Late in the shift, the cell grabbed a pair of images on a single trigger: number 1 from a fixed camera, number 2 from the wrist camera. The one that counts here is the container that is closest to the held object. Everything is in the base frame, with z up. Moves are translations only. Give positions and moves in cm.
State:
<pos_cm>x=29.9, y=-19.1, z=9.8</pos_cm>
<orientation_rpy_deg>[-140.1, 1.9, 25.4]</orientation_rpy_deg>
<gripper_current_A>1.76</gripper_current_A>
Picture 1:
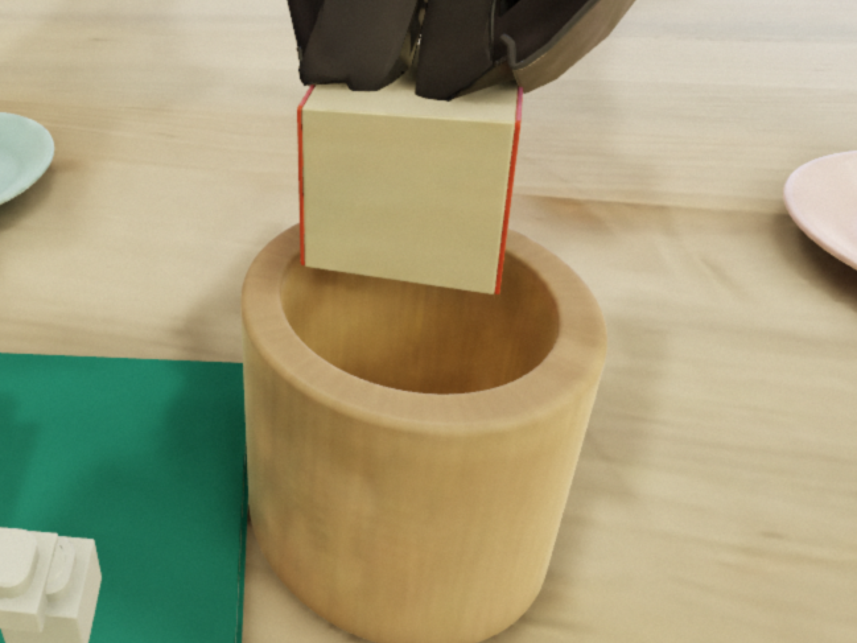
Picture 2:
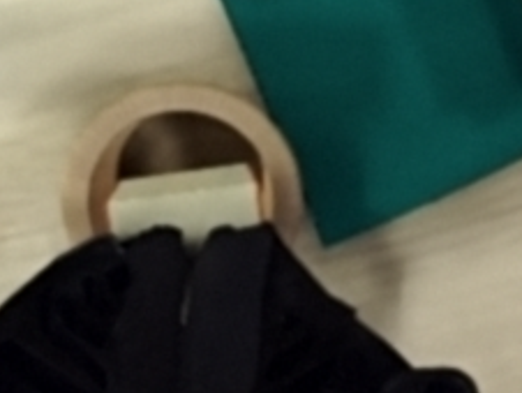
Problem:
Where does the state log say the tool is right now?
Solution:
x=29.9, y=-19.1, z=9.8
